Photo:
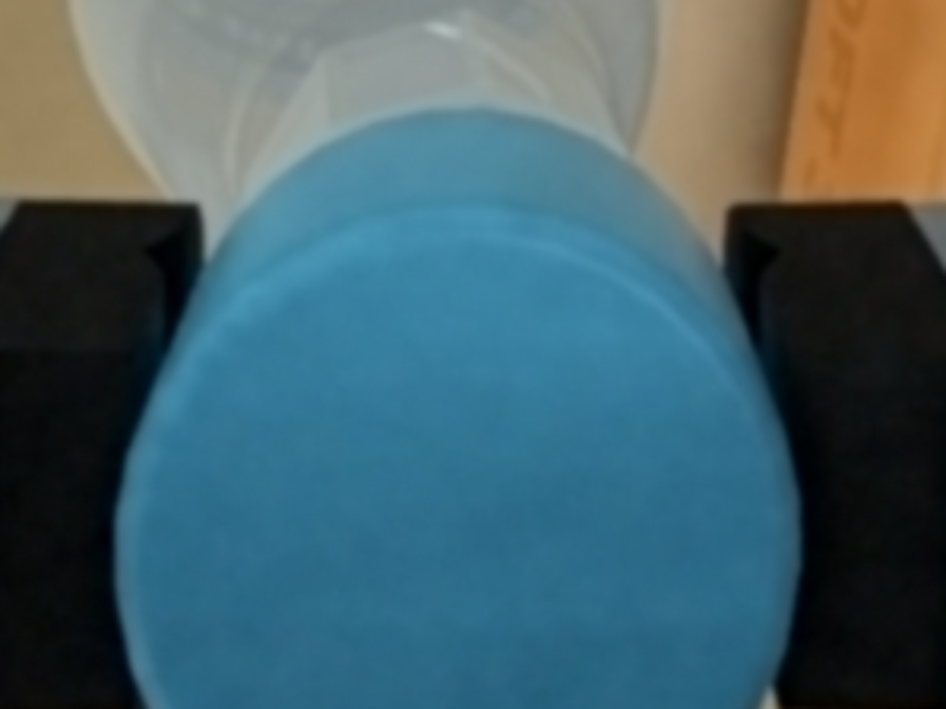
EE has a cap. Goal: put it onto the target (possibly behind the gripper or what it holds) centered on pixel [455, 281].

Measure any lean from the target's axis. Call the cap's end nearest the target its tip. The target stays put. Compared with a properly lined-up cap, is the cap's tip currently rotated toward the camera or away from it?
The tip is rotated 7° away from the camera.
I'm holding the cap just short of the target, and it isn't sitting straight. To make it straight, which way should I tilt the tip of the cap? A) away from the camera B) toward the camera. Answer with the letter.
B
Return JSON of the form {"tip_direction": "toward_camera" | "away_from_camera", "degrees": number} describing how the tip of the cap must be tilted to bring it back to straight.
{"tip_direction": "toward_camera", "degrees": 7}
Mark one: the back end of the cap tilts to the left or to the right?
left
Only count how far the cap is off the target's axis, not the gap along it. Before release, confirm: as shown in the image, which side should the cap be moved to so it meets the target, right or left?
Right
